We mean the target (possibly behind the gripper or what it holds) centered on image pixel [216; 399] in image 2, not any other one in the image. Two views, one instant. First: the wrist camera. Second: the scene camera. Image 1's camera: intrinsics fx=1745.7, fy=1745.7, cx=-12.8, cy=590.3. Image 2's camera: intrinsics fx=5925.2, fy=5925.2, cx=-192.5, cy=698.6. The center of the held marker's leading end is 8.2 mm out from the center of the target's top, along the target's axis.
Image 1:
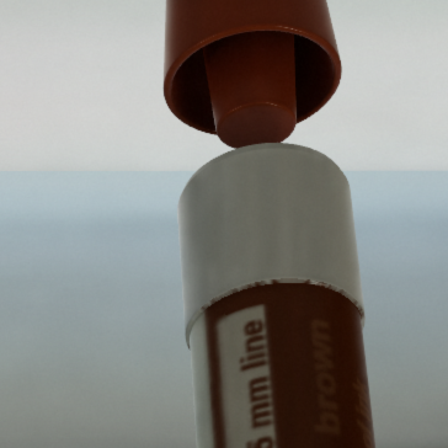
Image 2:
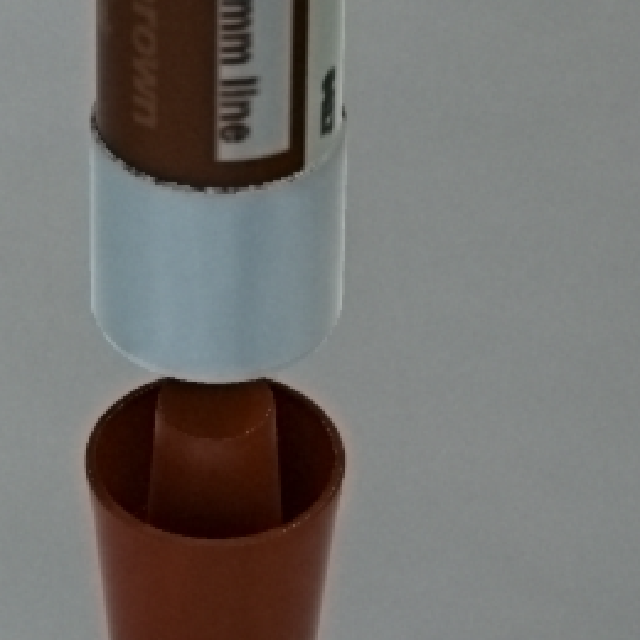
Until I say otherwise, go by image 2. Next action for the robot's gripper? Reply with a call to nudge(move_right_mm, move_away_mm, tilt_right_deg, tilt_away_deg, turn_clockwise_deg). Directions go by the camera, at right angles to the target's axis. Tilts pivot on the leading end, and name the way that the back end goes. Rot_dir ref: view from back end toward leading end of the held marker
nudge(0.1, -0.1, 0, -5, 0)
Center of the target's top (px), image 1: (256, 128)
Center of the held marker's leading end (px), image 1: (262, 194)
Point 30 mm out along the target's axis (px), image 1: (282, 383)
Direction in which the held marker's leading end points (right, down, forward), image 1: [-0.01, -0.91, 0.42]
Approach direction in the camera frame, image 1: [-0.03, -0.94, 0.35]
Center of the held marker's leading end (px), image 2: (216, 312)
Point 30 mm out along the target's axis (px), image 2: (221, 72)
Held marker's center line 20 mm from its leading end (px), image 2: (220, 78)
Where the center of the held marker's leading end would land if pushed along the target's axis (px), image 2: (214, 398)
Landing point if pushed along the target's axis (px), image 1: (255, 127)
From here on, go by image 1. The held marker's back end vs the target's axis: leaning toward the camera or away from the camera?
Toward
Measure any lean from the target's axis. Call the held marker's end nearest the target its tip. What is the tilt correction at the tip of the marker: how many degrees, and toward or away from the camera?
5° toward the camera
